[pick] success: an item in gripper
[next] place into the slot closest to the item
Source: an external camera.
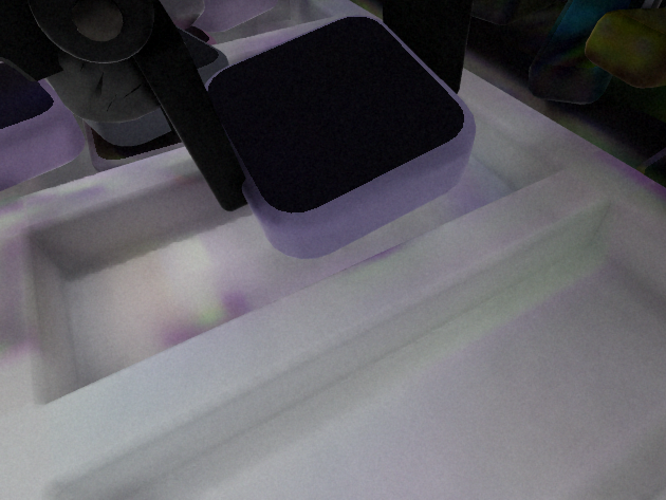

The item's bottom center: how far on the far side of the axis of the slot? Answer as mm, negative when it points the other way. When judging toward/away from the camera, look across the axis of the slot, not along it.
-3
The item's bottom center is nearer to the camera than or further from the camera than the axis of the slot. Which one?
Nearer
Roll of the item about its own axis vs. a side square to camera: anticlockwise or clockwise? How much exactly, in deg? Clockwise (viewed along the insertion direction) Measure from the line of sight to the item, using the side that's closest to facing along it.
Anticlockwise, 22°
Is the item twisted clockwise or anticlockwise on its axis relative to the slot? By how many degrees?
Clockwise, 2°
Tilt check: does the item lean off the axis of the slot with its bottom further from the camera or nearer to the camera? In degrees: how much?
Further, 15°
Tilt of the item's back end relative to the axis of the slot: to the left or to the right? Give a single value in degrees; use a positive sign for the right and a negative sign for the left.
-5
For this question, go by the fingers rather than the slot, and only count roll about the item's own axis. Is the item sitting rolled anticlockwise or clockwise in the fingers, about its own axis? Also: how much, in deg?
Clockwise, 1°
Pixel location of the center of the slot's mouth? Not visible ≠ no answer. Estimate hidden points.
(309, 198)
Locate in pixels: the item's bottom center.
(335, 152)
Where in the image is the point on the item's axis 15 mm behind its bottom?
(328, 103)
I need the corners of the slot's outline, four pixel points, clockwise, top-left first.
(24, 232), (448, 92), (567, 167), (38, 406)
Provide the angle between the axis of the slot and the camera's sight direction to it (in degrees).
50°
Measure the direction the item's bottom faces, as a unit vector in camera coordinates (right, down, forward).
[0.09, 0.46, 0.88]
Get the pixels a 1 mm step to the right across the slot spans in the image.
3.7
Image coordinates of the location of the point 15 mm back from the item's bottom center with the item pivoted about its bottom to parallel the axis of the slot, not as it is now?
(333, 91)
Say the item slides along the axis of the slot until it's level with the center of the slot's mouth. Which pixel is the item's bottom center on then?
(338, 204)
